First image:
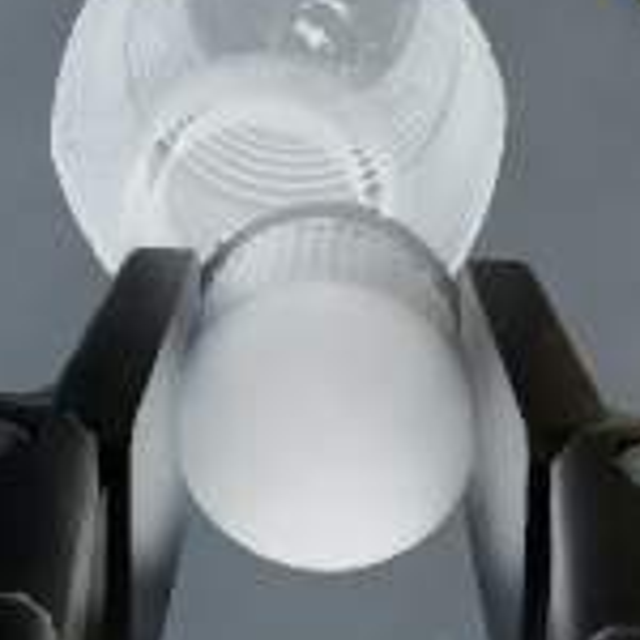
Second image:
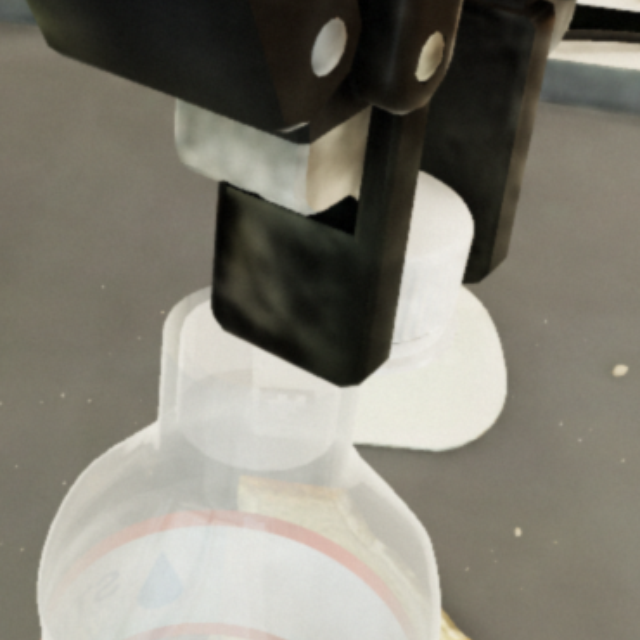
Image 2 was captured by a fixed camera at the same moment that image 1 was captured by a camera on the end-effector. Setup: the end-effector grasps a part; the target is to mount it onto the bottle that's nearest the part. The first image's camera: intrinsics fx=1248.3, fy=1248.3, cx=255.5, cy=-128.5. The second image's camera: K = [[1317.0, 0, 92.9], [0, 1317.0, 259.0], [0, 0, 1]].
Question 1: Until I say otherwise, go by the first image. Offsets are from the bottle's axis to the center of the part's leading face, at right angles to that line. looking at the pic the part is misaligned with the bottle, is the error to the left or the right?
to the right
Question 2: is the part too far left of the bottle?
no
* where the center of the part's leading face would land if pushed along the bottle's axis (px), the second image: (345, 339)
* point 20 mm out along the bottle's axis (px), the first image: (239, 316)
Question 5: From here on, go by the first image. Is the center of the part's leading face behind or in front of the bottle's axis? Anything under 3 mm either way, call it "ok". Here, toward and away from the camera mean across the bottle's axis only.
behind
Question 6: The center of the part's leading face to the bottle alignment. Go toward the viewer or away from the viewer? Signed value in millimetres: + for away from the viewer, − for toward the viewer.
-7.4
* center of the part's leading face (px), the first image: (324, 338)
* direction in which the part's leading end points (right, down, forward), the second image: [-0.05, 0.82, 0.57]
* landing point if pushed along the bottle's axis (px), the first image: (325, 318)
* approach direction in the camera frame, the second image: [-0.02, 0.83, 0.55]
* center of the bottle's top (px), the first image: (255, 235)
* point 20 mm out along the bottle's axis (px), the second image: (279, 208)
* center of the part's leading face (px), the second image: (350, 310)
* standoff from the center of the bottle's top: 4.7 mm
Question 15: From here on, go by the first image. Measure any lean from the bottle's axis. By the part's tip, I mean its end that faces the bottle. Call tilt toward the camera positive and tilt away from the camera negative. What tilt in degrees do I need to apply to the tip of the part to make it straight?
-2°
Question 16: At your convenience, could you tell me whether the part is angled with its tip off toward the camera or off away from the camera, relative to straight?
Toward
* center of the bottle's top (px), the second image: (264, 337)
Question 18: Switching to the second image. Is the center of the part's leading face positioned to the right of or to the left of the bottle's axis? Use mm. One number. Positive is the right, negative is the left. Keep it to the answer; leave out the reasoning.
10.5
